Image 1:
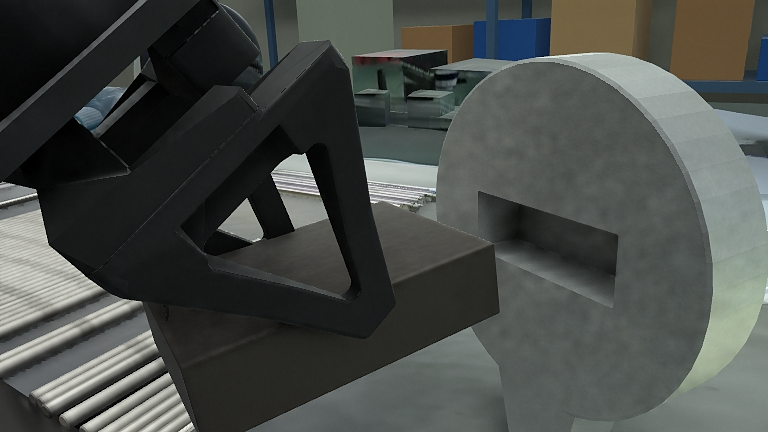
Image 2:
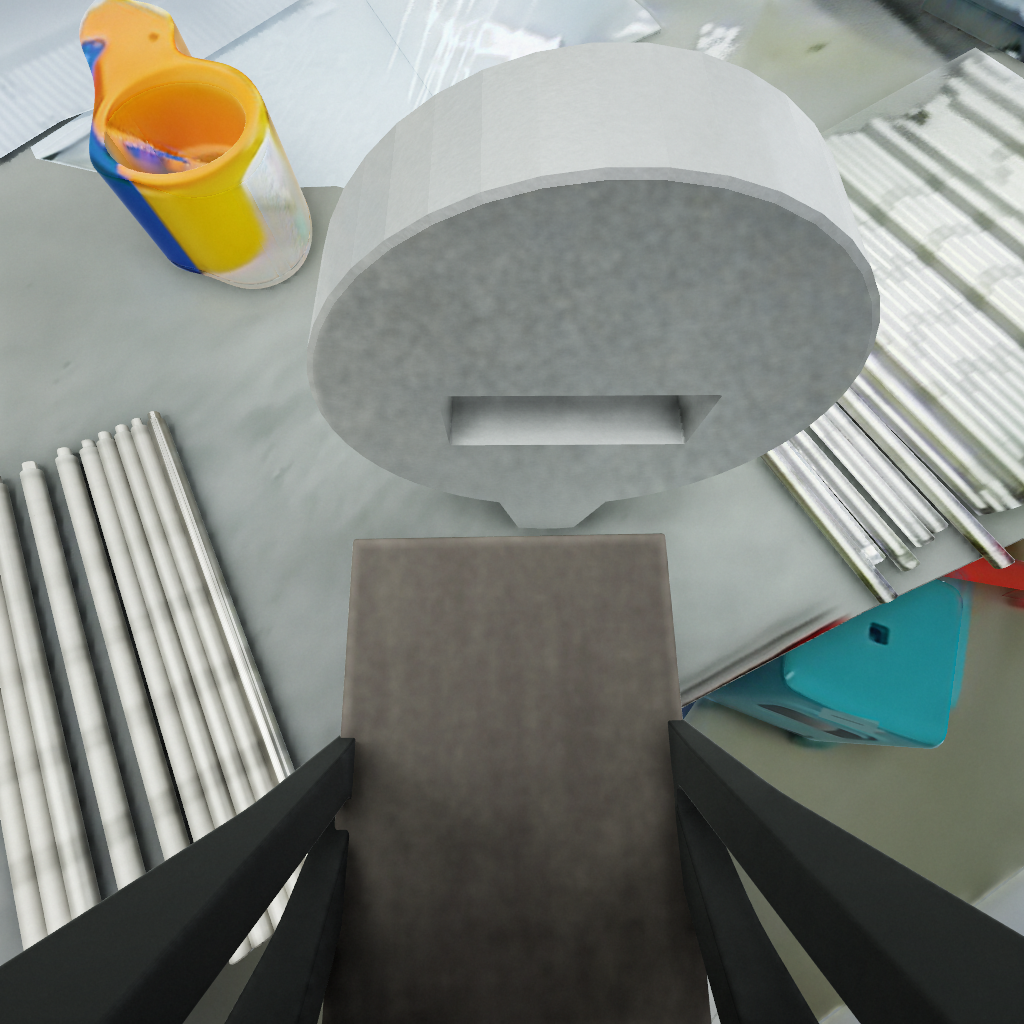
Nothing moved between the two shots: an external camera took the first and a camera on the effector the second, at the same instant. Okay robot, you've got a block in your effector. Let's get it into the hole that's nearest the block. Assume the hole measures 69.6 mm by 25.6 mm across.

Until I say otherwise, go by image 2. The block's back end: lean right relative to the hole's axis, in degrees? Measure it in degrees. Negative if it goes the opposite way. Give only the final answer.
0
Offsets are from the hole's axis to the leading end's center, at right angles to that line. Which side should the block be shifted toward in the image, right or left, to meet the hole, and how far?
Right, 17.4 mm
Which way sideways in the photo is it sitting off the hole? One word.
left
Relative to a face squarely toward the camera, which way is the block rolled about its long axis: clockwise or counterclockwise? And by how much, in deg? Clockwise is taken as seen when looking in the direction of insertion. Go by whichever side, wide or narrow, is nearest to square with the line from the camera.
counterclockwise, 1 degree
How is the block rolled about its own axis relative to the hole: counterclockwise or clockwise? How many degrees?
counterclockwise, 1 degree
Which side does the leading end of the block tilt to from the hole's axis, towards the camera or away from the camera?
towards
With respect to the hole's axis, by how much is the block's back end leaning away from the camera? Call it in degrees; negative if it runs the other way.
6
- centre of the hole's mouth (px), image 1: (537, 242)
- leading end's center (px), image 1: (435, 250)
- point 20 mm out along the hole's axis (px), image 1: (495, 254)
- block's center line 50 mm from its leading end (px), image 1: (312, 297)
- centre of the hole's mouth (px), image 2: (573, 422)
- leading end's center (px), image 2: (509, 544)
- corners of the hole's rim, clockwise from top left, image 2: (436, 396), (722, 394), (685, 444), (449, 445)
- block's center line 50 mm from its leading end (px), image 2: (513, 768)
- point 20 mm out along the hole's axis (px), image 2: (577, 491)
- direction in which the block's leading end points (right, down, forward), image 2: [-0.02, -0.97, 0.23]
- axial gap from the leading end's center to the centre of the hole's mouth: 33.8 mm
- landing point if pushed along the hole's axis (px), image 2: (508, 423)
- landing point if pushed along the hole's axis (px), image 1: (506, 231)
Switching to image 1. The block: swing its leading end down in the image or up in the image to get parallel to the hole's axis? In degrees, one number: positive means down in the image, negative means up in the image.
5
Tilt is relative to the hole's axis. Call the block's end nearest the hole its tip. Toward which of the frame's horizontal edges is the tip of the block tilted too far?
Toward the top edge
